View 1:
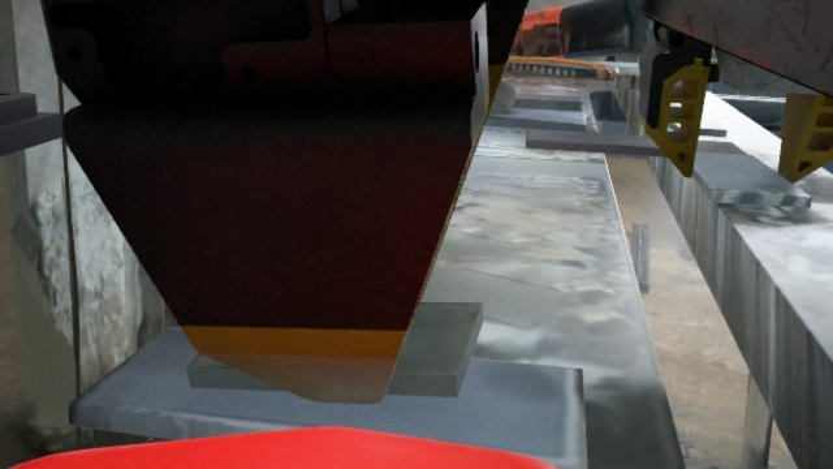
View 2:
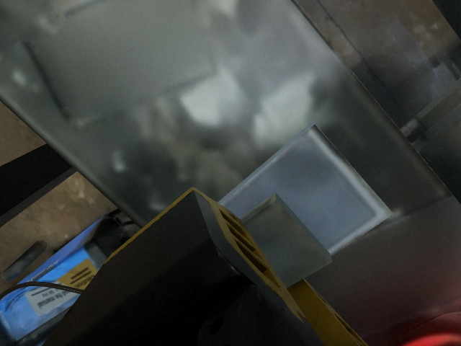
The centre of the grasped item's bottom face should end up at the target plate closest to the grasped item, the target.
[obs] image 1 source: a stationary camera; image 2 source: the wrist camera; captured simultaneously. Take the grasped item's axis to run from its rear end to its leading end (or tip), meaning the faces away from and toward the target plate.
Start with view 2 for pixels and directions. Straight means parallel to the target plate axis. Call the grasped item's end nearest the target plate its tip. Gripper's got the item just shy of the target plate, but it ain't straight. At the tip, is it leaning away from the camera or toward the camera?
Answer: Toward

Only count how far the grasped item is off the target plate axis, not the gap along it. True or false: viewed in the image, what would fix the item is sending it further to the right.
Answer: True
